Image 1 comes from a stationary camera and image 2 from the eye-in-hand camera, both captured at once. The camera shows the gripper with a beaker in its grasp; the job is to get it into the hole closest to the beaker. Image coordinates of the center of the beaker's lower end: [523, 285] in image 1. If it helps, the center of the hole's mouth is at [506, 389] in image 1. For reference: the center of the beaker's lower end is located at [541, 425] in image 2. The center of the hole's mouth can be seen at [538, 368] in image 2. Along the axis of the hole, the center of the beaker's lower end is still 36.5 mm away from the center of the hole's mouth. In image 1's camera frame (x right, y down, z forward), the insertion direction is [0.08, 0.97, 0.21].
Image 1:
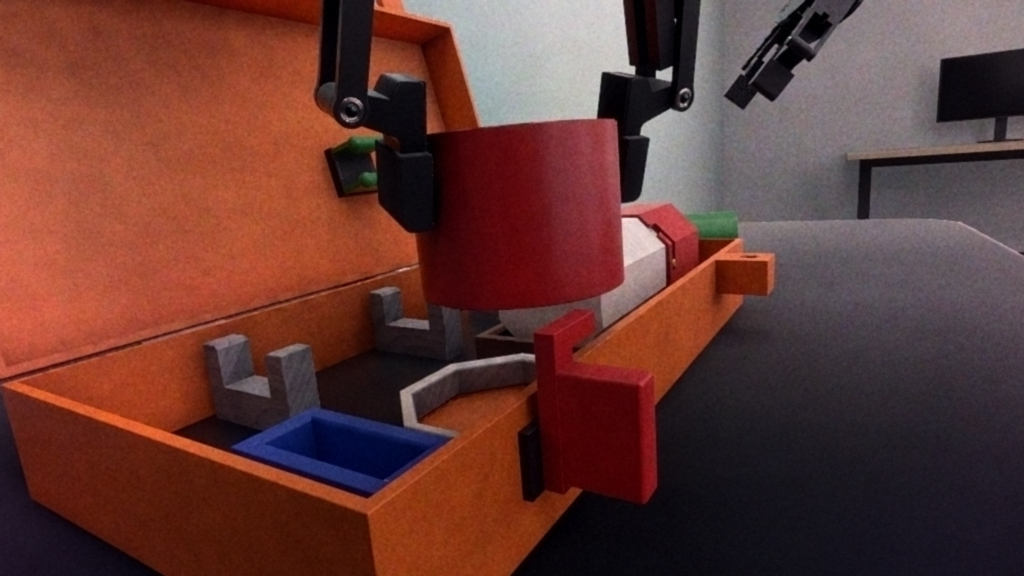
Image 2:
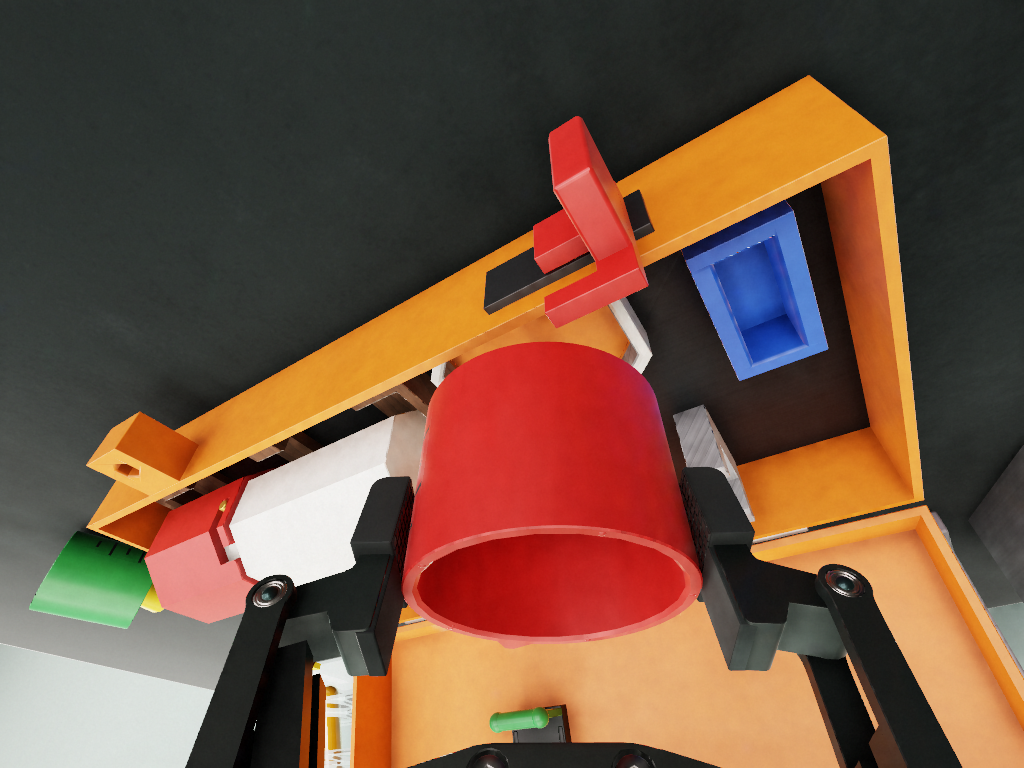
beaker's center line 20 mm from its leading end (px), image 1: [517, 214]
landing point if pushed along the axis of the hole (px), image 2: [538, 329]

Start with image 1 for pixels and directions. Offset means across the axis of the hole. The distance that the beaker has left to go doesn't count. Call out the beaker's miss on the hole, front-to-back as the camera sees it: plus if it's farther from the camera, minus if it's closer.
-14.8 mm
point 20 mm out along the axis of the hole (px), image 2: [539, 416]
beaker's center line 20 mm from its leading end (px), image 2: [545, 496]

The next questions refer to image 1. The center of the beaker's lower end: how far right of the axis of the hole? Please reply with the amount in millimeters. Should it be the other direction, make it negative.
7.4

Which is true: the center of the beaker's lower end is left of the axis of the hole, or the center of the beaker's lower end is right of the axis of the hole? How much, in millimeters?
7.4 mm right
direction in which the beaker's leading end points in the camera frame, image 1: [0.09, 0.97, 0.21]
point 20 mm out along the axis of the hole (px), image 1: [501, 329]
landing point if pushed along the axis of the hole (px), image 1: [532, 406]

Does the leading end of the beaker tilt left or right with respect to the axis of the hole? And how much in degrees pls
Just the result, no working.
1° right
